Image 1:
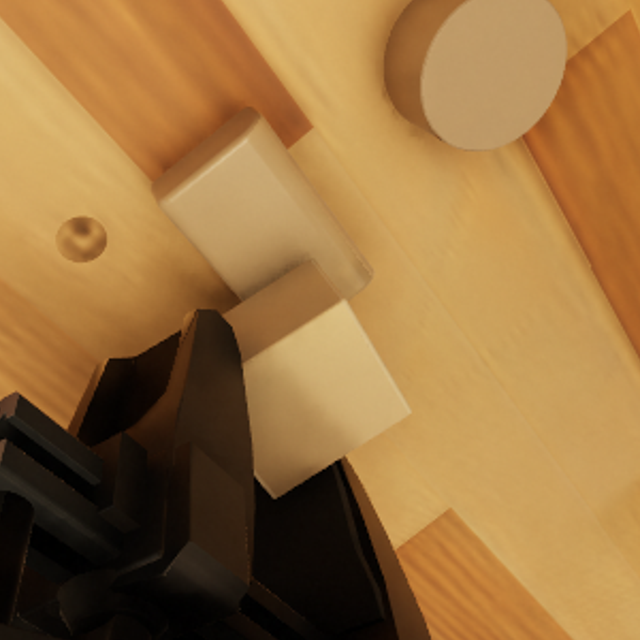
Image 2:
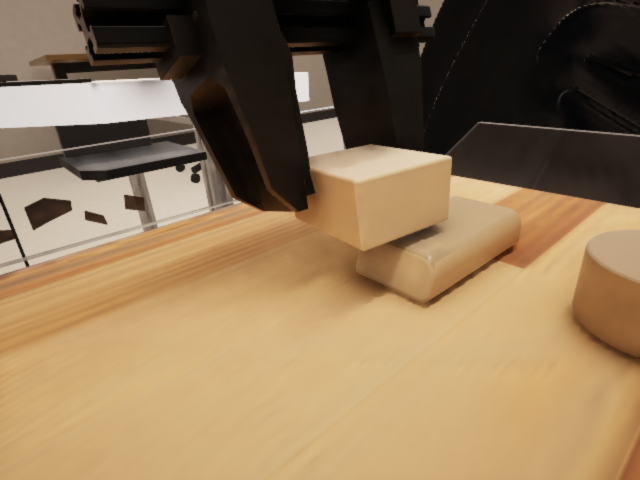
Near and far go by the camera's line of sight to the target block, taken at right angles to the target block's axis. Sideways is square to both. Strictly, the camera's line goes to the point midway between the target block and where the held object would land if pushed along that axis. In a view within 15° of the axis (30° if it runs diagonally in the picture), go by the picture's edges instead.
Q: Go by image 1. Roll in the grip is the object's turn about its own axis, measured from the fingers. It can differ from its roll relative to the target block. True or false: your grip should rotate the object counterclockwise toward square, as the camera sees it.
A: True
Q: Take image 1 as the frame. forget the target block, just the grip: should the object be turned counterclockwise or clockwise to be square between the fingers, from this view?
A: counterclockwise
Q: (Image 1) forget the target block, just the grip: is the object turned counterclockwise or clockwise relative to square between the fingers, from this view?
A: clockwise
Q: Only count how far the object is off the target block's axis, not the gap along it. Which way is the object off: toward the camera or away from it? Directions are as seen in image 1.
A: Away from the camera, 18 mm.
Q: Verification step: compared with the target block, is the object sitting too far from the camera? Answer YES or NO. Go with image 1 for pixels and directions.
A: YES
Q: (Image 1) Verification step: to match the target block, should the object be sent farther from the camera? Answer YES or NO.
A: NO
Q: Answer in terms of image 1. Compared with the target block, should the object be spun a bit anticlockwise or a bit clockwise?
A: anticlockwise
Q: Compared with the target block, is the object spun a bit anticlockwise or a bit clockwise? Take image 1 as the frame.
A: clockwise
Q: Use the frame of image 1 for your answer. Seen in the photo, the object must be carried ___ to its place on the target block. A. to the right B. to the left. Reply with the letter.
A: A
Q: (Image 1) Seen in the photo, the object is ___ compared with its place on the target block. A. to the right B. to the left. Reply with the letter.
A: B
